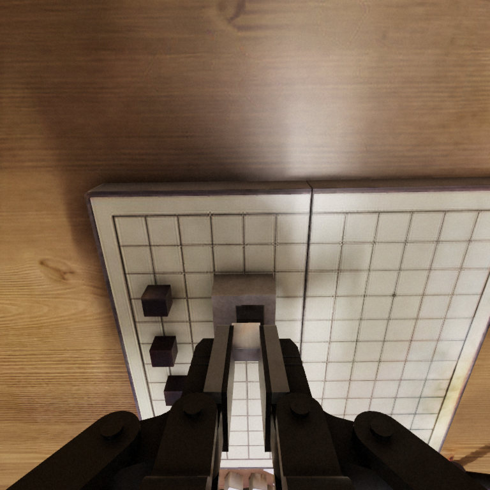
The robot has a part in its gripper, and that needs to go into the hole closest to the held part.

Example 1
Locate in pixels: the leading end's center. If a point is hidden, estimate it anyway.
(246, 329)

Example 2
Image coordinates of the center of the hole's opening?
(250, 316)

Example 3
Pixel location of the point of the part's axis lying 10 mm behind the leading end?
(246, 353)

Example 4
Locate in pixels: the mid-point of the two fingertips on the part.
(246, 356)

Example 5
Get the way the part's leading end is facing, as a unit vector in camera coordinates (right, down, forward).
[0.01, -0.71, 0.70]

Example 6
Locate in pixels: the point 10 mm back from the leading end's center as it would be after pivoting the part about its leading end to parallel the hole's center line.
(246, 347)

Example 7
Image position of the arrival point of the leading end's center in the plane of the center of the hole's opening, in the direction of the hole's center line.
(246, 317)

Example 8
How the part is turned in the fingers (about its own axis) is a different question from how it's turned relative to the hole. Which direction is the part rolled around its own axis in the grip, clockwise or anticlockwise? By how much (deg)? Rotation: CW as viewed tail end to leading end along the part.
2 deg anticlockwise

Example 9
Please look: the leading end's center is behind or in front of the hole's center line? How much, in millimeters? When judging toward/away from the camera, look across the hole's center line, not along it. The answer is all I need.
0 mm

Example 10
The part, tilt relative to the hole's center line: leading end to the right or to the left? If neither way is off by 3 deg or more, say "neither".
neither

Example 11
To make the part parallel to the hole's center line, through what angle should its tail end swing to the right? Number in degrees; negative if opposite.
+1

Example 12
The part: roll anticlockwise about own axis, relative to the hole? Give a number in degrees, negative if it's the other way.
+1

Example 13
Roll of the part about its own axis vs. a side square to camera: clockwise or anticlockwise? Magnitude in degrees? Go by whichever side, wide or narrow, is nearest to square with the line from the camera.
2 deg anticlockwise

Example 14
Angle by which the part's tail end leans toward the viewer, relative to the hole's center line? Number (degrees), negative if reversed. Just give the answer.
-21

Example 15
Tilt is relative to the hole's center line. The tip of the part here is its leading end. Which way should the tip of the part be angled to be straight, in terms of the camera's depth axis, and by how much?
Away from the camera, 21°
